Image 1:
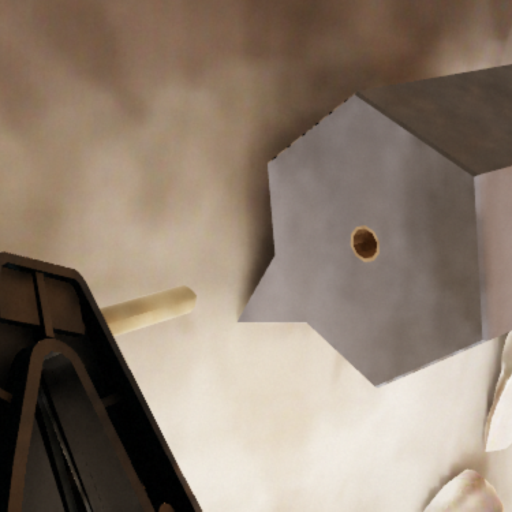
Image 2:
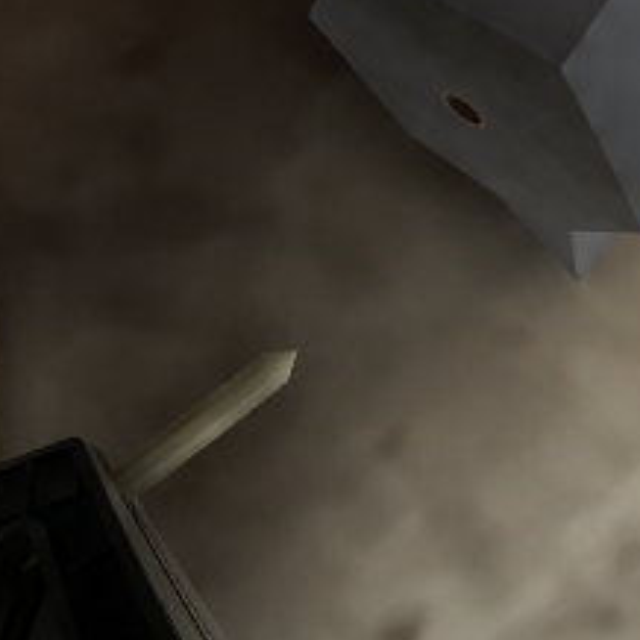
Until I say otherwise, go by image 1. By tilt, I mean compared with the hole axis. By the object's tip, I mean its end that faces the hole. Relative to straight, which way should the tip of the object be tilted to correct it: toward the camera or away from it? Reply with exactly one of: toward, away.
toward

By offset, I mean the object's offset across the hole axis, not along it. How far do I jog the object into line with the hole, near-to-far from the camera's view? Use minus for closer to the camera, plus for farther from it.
-4 mm

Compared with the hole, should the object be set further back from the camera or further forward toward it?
Further forward

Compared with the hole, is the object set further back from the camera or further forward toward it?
Further back
